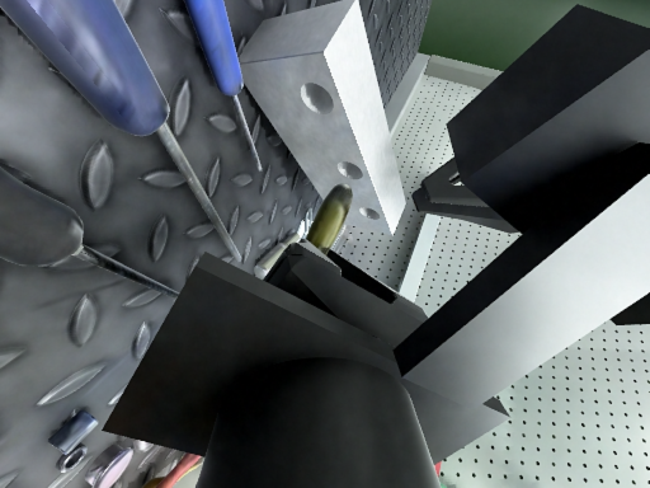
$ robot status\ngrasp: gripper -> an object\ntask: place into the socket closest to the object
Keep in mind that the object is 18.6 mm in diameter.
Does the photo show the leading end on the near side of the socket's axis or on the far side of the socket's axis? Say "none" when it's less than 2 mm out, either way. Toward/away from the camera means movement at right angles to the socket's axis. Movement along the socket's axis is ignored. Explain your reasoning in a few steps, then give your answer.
Leading end at (344, 187), socket at (349, 170)
Gap along the axis ≈ 16.9 mm
Pushed straight in, it lands at (354, 168)
Its miss has a component of 4.6 px to the near side
Scale that way ≈ 0.77 px/mm
Offset = 4.6 / 0.77 = 6.0 mm
Answer: near side
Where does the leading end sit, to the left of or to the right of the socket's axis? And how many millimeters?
right, 2.0 mm
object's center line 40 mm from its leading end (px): (320, 238)
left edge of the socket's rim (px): (337, 164)
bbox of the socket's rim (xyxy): [337, 161, 362, 179]
